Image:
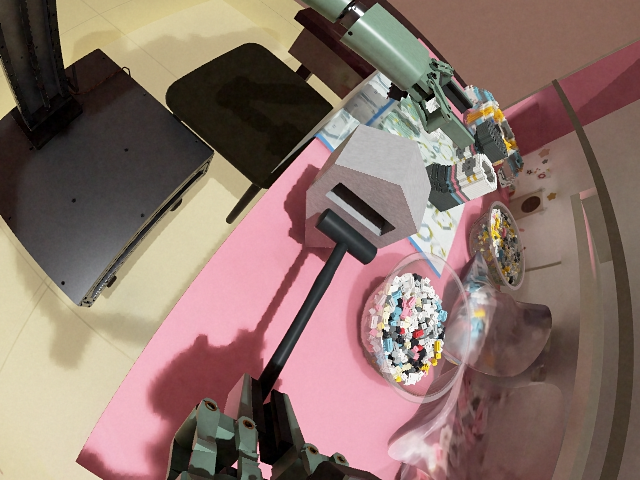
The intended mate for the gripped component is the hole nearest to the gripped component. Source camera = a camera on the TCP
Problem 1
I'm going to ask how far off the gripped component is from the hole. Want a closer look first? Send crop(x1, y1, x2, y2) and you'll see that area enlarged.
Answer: crop(180, 120, 530, 470)
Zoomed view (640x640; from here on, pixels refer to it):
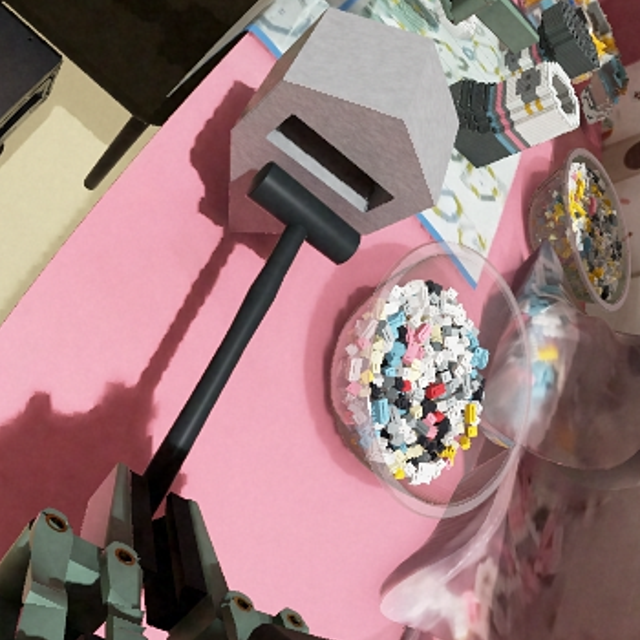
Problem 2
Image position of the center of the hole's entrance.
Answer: [330, 167]
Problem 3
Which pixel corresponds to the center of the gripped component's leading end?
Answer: [314, 198]
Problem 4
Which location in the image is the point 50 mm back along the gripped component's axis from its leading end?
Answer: [261, 294]
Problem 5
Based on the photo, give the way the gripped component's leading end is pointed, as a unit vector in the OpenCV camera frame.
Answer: [0.46, -0.78, 0.42]
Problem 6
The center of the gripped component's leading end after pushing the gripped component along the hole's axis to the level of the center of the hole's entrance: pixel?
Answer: [319, 186]
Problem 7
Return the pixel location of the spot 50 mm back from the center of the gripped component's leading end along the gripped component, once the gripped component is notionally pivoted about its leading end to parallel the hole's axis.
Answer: [267, 294]
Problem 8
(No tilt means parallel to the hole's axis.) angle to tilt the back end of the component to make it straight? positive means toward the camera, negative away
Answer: +4°
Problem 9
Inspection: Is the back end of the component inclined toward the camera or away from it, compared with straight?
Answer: The back end is inclined 4° away from the camera.
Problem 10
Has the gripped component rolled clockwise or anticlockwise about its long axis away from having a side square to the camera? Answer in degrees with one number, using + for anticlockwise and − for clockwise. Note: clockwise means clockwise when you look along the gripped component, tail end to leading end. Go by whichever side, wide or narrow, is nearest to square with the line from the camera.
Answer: -21
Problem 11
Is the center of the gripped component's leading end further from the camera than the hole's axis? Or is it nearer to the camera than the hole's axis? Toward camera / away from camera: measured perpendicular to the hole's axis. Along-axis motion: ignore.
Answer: Further
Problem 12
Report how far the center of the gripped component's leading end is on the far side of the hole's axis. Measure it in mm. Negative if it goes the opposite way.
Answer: 17
